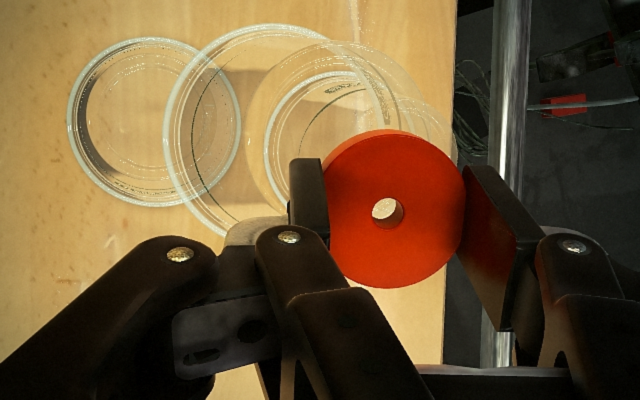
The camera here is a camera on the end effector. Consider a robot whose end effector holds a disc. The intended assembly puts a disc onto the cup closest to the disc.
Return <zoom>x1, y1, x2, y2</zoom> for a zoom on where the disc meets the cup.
<zoom>180, 0, 570, 390</zoom>
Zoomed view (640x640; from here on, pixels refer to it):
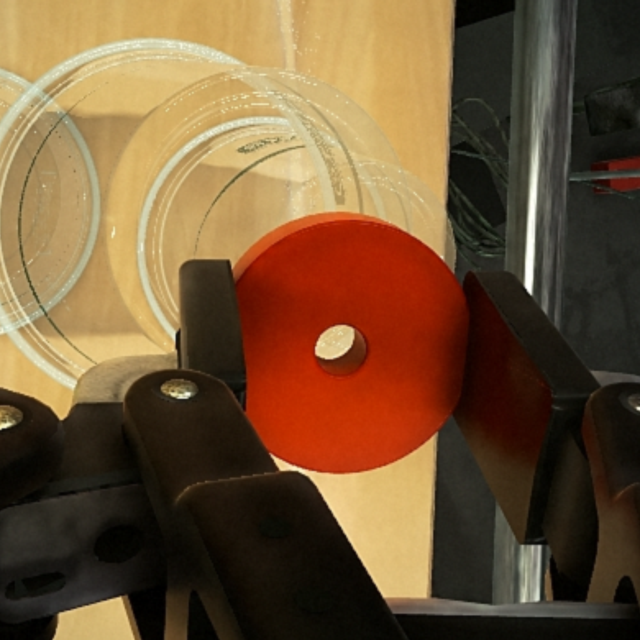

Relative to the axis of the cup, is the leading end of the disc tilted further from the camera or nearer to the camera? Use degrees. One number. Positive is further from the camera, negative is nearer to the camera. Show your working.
Leading end at (334, 334)
10 mm back along its center line: (346, 350)
If it were straight, that would be at (356, 341)
The difference has a component of 7.7 px nearer to the camera
At about 6.72 px/mm, that's 7.7 / 6.72 = 1.1 mm
Its back end leans asin(1.1 / 10) = 6° that way, so its leading end points further from the camera
Answer: 6

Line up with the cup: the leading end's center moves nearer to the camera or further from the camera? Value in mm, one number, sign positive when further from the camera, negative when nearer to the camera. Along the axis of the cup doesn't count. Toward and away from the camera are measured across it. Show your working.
Leading end at (334, 334), cup at (262, 227)
Gap along the axis ≈ 19.7 mm
Pushed straight on, it lands at (297, 323)
Its miss has a component of 50.6 px further from the camera
Scale that way ≈ 5.83 px/mm
Offset = 50.6 / 5.83 = 8.7 mm
Answer: -8.7

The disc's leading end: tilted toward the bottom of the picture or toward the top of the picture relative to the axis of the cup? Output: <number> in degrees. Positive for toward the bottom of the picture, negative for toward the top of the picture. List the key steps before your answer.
Leading end at (334, 334)
10 mm back along its center line: (346, 350)
If it were straight, that would be at (356, 341)
The difference has a component of 11.0 px toward the bottom of the picture
At about 7.09 px/mm, that's 11.0 / 7.09 = 1.6 mm
Its back end leans asin(1.6 / 10) = 9° that way, so its leading end points toward the top of the picture
Answer: -9

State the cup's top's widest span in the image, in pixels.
252

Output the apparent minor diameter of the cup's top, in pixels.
240

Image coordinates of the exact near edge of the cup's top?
(138, 205)

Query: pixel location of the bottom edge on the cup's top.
(241, 351)

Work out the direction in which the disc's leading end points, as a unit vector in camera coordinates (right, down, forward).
[-0.08, -0.22, 0.97]

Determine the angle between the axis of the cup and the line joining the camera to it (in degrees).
14

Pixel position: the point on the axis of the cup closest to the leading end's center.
(295, 228)
